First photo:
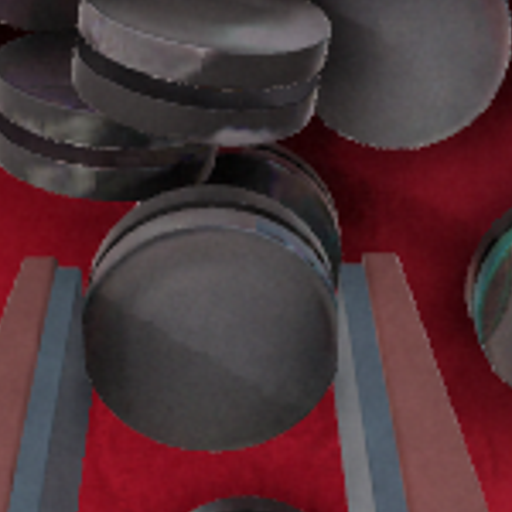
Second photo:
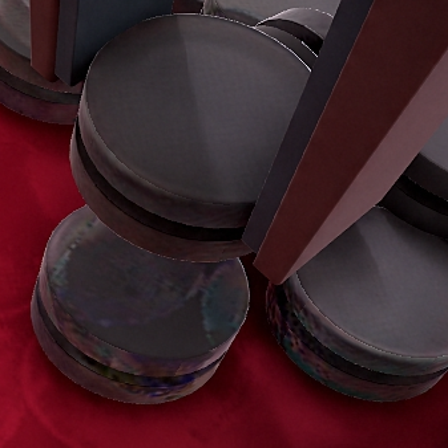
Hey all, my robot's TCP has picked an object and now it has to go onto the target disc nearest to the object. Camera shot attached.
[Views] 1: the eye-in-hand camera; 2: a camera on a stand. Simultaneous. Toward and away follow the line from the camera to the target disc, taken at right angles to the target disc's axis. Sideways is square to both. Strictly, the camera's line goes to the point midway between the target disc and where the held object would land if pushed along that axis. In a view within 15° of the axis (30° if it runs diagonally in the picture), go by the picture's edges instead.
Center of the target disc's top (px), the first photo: [232, 260]
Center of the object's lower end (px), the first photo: [210, 297]
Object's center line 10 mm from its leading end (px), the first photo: [211, 333]
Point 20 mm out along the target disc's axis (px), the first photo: [226, 308]
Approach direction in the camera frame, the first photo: [0.00, -0.33, 0.94]
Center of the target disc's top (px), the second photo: [148, 272]
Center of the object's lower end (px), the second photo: [184, 166]
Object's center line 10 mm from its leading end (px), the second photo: [204, 118]
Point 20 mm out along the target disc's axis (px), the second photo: [187, 180]
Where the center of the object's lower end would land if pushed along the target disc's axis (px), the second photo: [146, 259]
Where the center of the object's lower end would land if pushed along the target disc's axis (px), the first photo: [218, 250]
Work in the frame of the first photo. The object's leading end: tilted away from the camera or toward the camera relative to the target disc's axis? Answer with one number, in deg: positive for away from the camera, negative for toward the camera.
-6
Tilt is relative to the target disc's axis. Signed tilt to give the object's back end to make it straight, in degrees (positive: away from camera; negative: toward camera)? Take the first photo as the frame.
-6°
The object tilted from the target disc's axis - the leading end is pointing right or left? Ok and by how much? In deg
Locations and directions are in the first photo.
Left, 4°
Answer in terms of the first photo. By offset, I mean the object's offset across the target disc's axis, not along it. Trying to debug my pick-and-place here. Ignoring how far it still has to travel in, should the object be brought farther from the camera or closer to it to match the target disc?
Farther
